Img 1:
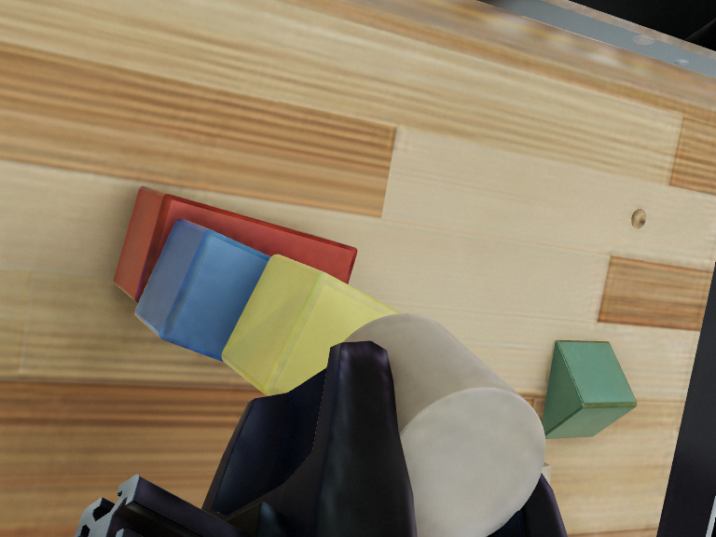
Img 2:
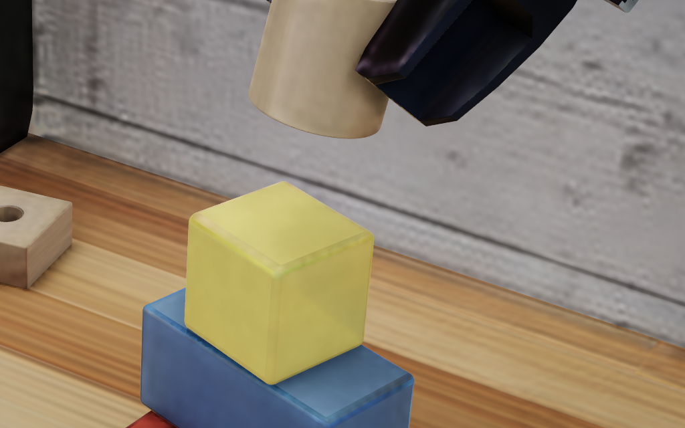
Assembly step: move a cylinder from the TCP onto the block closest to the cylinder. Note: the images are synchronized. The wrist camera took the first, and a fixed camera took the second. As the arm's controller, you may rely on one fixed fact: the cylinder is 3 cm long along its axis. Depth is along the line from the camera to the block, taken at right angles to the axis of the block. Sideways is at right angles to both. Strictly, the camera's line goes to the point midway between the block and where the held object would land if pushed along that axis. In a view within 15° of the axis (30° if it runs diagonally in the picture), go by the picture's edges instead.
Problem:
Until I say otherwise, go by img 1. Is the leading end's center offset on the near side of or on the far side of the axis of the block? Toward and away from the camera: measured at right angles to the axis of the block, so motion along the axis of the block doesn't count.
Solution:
near side
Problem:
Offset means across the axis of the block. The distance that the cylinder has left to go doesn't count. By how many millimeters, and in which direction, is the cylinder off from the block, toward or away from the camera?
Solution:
8 mm toward the camera
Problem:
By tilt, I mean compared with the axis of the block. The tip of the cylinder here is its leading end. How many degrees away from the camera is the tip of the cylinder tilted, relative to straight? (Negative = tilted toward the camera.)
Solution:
2°
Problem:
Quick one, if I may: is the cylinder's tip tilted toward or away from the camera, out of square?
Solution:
Away
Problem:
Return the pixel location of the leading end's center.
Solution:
(392, 383)
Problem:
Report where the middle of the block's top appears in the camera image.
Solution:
(348, 358)
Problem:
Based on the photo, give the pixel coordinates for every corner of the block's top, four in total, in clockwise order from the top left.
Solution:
(323, 272), (426, 326), (371, 439), (262, 393)
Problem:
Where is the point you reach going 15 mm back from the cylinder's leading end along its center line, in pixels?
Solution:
(426, 423)
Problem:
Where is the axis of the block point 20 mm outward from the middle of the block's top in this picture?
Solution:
(394, 384)
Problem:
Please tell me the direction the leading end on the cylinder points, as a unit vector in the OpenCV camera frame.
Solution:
[-0.34, -0.32, 0.88]
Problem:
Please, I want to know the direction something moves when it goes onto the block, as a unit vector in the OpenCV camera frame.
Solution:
[-0.47, -0.17, 0.87]
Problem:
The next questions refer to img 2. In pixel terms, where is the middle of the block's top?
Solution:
(282, 222)
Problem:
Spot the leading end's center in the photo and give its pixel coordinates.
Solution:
(314, 110)
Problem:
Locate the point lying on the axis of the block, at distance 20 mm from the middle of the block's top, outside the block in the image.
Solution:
(287, 140)
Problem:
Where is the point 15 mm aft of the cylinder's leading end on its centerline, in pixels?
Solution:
(332, 43)
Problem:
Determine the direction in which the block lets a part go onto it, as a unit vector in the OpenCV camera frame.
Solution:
[-0.08, 0.87, 0.49]
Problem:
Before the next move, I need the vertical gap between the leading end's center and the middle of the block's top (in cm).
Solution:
3.0
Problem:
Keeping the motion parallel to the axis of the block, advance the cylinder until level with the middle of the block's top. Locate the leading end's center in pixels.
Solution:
(304, 237)
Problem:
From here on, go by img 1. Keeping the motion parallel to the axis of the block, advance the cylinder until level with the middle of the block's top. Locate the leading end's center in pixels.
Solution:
(321, 343)
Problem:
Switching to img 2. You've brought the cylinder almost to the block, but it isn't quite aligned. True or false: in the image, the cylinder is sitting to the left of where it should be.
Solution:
False
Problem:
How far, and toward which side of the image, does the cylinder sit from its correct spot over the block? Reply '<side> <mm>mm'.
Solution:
right 5mm
